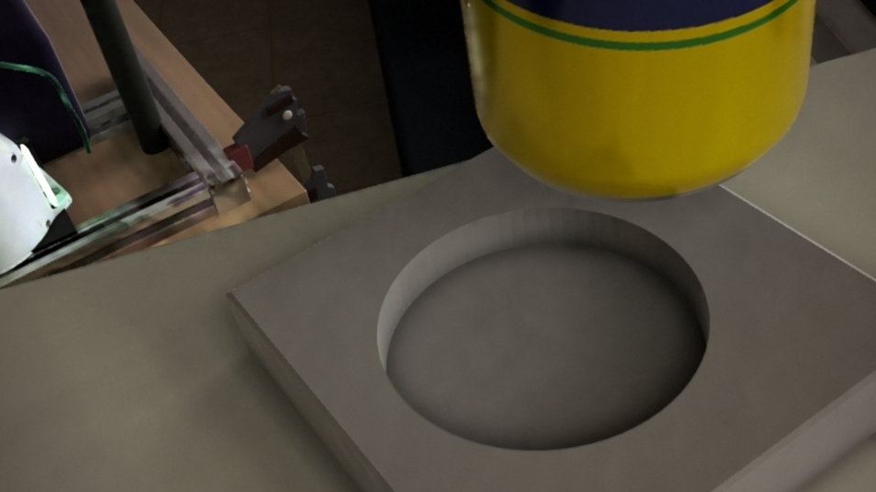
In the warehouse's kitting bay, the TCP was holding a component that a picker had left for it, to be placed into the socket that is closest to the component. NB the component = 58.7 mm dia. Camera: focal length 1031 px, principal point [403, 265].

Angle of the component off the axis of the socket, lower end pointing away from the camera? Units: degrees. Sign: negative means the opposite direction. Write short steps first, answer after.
If it were straight, the component would be seen about 54° from end-on
It's seen about 55° from end-on
Its tail end leans 55 - 54 = 1° farther from the camera, so its lower end points closer to the camera
=> -1
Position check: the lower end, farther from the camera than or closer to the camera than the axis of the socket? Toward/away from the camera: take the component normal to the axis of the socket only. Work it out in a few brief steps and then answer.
Lower end at [635, 119], socket at [538, 315]
Gap along the axis ≈ 27.1 mm
Pushed straight in, it lands at [635, 226]
Its miss has a component of 84.6 px farther from the camera
Scale that way ≈ 3.51 px/mm
Offset = 84.6 / 3.51 = 24.1 mm
=> Farther
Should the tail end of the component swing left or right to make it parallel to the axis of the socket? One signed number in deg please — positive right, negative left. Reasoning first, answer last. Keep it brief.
Lower end at [635, 119]
20 mm back along its center line: [633, 25]
If it were straight, that would be at [635, 26]
The difference has a component of 1.3 px left
At about 5.87 px/mm, that's 1.3 / 5.87 = 0.2 mm
Its tail end leans asin(0.2 / 20) = 1° that way, so its lower end points right
=> +1
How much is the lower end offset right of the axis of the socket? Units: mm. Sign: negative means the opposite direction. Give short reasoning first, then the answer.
Lower end at [635, 119], socket at [538, 315]
Gap along the axis ≈ 27.1 mm
Pushed straight in, it lands at [635, 226]
Its miss has a component of 101.0 px right
Scale that way ≈ 5.11 px/mm
Offset = 101.0 / 5.11 = 19.8 mm
=> +19.8
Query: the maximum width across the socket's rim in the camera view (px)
333 px
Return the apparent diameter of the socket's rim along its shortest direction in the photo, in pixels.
242 px
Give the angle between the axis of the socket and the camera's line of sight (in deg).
43°
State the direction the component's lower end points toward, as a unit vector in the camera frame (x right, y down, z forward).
[0.16, 0.73, 0.66]
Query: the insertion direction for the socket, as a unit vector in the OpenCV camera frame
[0.16, 0.72, 0.68]
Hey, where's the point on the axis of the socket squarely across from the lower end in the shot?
[528, 209]
